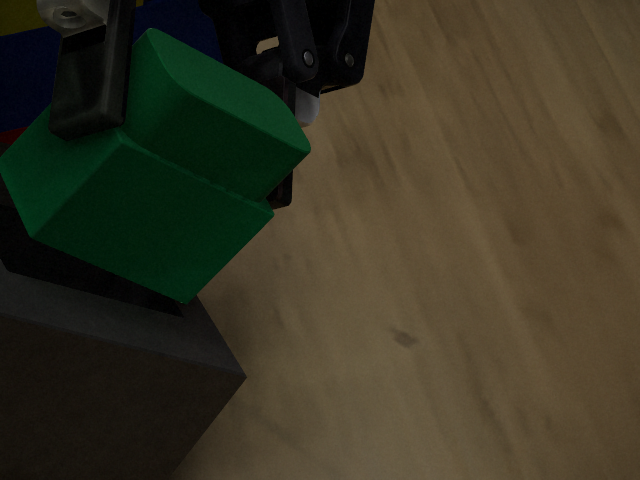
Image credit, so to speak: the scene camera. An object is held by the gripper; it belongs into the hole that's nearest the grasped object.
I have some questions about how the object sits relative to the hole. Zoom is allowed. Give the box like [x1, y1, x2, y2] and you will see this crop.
[0, 10, 380, 390]
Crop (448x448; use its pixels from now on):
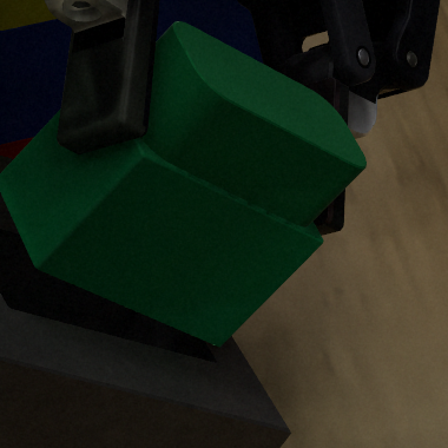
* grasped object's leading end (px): (109, 264)
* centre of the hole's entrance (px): (90, 291)
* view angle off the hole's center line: 65.9 deg
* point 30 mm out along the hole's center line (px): (159, 196)
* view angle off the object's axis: 68.4 deg
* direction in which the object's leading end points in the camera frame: [-0.67, 0.67, 0.31]
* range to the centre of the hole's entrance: 73.1 cm
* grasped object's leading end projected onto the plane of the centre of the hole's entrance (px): (87, 294)
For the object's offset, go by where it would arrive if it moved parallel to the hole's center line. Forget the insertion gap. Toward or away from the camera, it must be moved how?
Away from the camera
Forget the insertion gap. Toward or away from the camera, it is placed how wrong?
Too much toward the camera
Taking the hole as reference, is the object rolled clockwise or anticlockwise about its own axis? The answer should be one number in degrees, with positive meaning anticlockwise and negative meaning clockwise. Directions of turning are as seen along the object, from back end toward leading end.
-0.9
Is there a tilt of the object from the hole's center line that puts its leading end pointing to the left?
yes
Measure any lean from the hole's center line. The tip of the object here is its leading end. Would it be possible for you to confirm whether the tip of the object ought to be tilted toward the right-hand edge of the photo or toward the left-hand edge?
It ought to be tilted toward the right-hand edge.
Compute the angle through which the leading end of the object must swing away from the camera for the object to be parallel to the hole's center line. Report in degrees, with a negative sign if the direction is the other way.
+1.7
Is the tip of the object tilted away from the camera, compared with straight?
No
